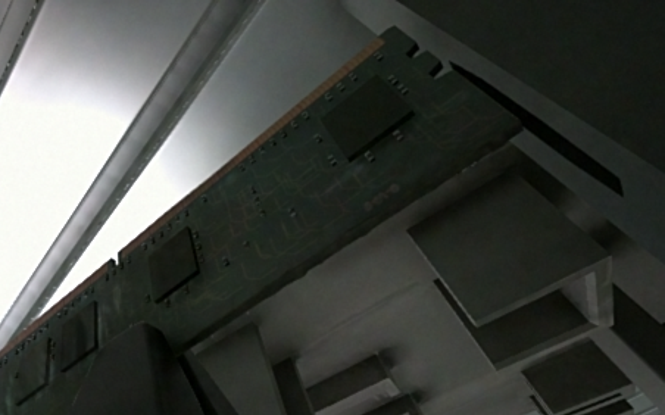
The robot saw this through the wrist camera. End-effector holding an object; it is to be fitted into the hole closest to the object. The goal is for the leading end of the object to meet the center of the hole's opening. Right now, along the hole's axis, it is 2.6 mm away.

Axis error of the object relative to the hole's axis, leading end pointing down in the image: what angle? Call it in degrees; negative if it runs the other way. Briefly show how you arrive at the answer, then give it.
Leading end at (448, 67)
50 mm back along its center line: (164, 281)
If it were straight, that would be at (166, 285)
The difference has a component of 4.3 px up in the image
At about 5.91 px/mm, that's 4.3 / 5.91 = 0.7 mm
Its back end leans asin(0.7 / 50) = 1° that way, so its leading end points down in the image
=> 1
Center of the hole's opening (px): (519, 115)
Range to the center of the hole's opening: 7.3 cm
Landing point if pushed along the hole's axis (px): (467, 52)
